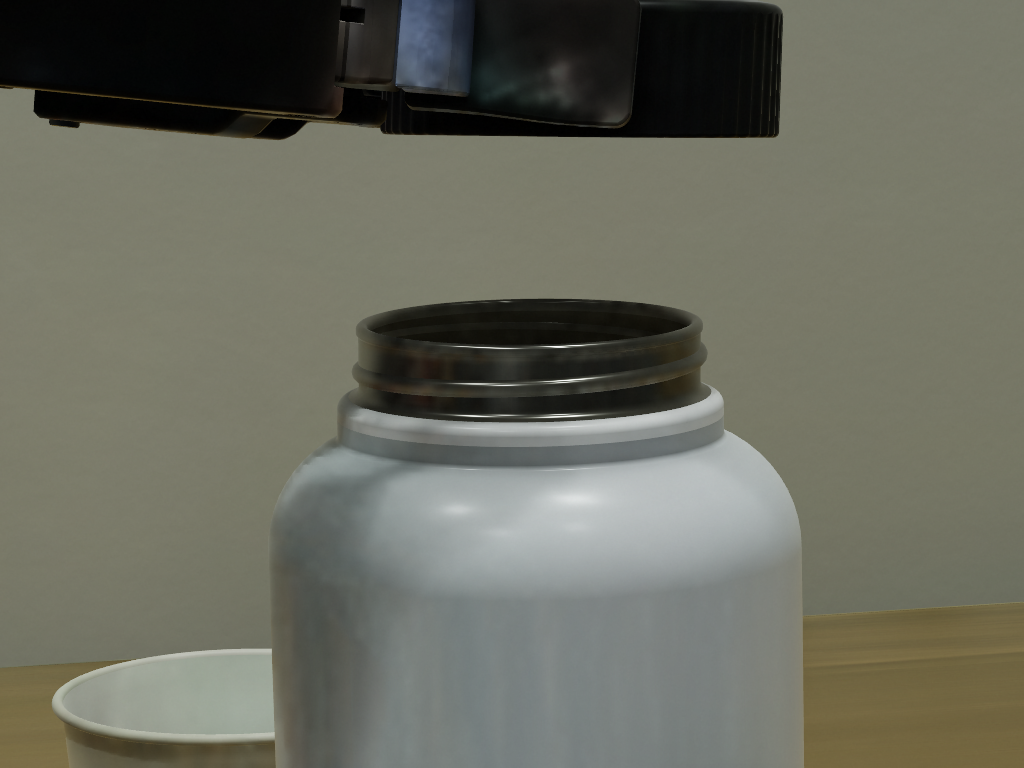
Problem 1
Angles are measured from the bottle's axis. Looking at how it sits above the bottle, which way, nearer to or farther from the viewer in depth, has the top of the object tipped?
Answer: Away from the viewer

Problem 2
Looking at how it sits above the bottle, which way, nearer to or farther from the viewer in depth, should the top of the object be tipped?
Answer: Toward the viewer

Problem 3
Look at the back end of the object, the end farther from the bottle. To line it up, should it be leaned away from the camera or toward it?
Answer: Toward it

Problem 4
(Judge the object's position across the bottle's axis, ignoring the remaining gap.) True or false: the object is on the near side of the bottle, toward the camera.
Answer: False

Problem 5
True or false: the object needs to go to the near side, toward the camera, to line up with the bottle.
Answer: True

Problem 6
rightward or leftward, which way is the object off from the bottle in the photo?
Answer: rightward
